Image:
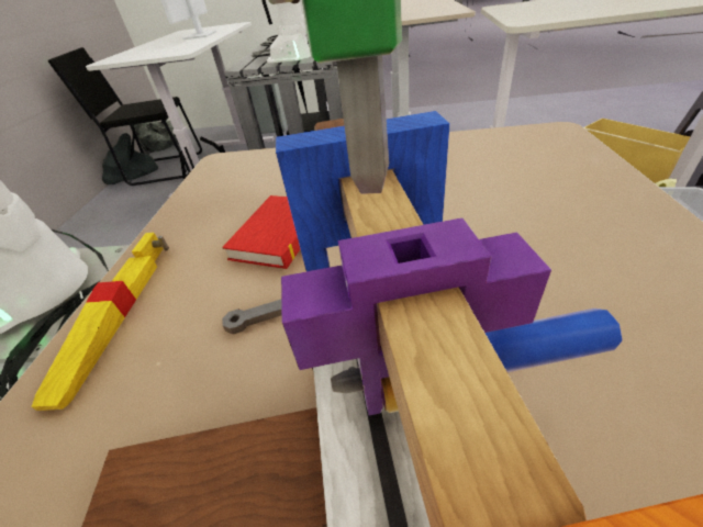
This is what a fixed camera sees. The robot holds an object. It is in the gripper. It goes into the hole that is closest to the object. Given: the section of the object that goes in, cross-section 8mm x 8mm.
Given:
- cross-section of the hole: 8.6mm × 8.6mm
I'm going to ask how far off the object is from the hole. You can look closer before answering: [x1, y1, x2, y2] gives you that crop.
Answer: [190, 0, 490, 300]
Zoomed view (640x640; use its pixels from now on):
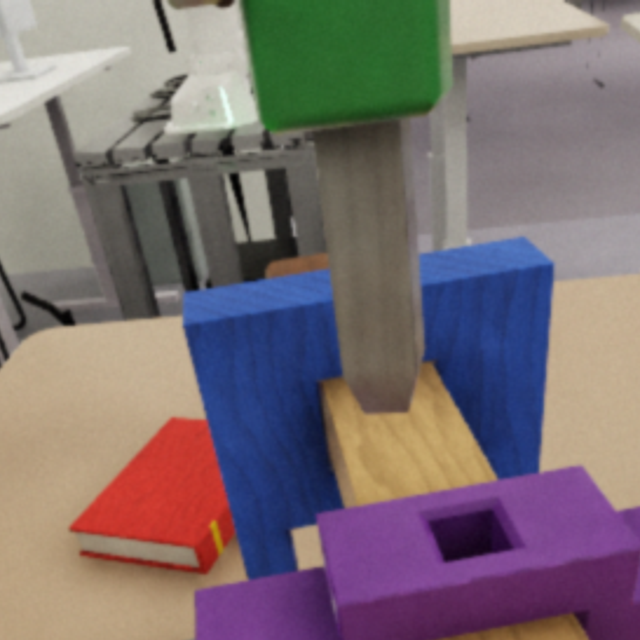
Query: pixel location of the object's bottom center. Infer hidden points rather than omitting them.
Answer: [389, 405]
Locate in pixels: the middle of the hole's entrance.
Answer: [469, 528]
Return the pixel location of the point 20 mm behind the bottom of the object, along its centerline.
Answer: [370, 213]
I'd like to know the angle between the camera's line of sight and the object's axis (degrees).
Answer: 68
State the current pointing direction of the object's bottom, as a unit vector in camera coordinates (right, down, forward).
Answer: [0.12, 0.83, 0.55]
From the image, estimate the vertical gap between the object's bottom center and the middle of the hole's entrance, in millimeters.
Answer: 16.1
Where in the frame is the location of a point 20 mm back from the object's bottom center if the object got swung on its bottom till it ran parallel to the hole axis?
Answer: [374, 219]
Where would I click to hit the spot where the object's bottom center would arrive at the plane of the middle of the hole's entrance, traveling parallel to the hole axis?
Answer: [397, 518]
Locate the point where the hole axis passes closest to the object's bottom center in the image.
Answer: [469, 412]
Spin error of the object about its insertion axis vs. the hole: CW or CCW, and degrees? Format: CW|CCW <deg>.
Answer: CW 19
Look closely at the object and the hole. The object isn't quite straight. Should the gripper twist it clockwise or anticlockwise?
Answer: anticlockwise
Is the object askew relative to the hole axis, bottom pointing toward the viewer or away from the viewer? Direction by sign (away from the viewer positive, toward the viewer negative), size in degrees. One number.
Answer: -7
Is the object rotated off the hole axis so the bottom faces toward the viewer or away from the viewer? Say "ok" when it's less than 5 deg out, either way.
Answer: toward
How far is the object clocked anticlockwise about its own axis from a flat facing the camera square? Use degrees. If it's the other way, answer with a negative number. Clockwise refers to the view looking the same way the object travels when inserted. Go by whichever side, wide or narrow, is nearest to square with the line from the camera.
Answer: -10
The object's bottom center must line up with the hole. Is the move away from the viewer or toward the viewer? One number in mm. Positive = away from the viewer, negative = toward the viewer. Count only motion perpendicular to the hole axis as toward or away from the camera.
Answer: -2.7
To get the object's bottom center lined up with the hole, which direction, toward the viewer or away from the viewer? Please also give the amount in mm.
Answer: 2.7 mm toward
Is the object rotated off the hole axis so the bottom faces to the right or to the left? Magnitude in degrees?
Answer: 1 deg right
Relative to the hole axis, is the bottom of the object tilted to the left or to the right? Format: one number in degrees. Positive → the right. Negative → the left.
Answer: 1
